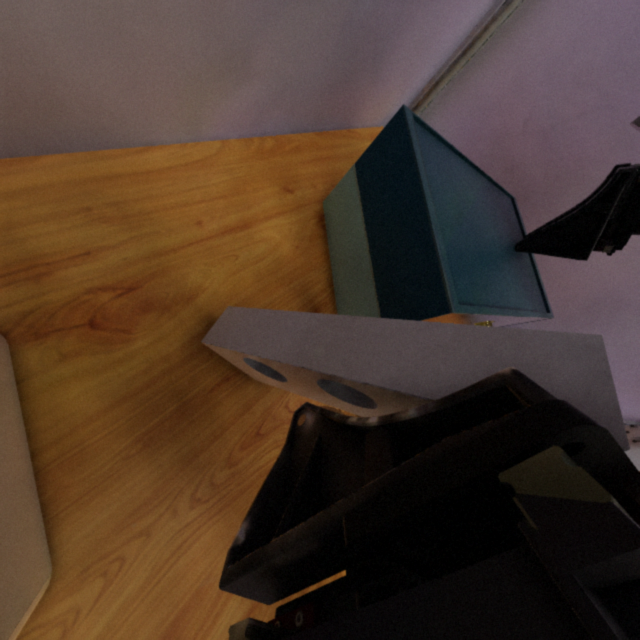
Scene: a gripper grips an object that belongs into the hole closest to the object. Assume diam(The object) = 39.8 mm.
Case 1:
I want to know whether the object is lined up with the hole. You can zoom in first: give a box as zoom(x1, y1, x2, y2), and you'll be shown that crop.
zoom(270, 330, 400, 460)
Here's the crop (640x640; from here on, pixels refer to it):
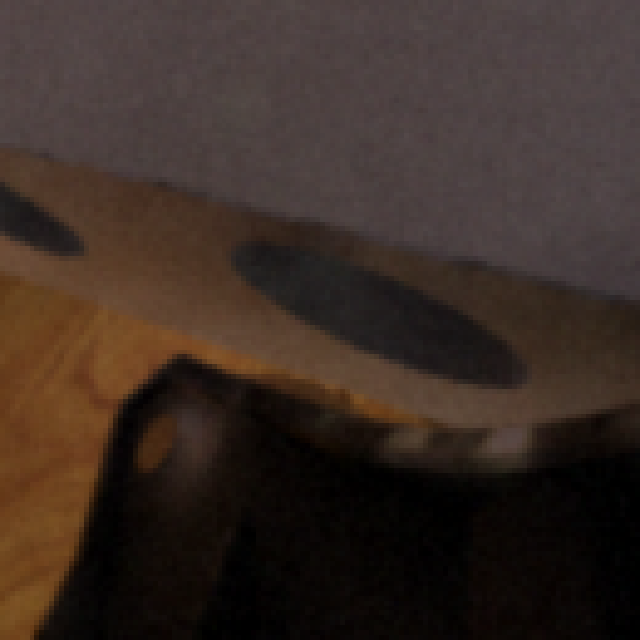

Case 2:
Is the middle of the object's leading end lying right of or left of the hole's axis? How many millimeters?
left, 0.5 mm

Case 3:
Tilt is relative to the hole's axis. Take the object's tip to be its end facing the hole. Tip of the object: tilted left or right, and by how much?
Right by 8°

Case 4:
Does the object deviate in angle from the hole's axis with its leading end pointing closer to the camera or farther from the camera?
closer

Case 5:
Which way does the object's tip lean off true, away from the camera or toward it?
Toward

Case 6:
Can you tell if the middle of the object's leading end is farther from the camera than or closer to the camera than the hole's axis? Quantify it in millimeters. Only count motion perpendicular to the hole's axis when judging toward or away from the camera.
Unclear from this view: probably between 6.0 mm closer and 6.0 mm farther. A closer look or another angle would help.

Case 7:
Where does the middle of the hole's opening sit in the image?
[374, 318]

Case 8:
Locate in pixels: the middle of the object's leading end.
[342, 395]

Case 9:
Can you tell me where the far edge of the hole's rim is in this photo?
[362, 350]

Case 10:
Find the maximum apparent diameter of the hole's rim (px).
325 px

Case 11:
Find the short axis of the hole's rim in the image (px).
77 px

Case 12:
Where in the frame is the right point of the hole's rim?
[527, 382]

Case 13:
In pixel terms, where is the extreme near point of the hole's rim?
[388, 277]

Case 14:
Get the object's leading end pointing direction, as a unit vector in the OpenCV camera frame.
[0.52, -0.77, 0.37]

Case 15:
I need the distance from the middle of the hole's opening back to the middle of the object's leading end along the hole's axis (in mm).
9.8 mm

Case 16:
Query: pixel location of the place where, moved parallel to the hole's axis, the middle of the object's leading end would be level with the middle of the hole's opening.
[368, 323]

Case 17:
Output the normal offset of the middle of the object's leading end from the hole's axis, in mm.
3.8 mm
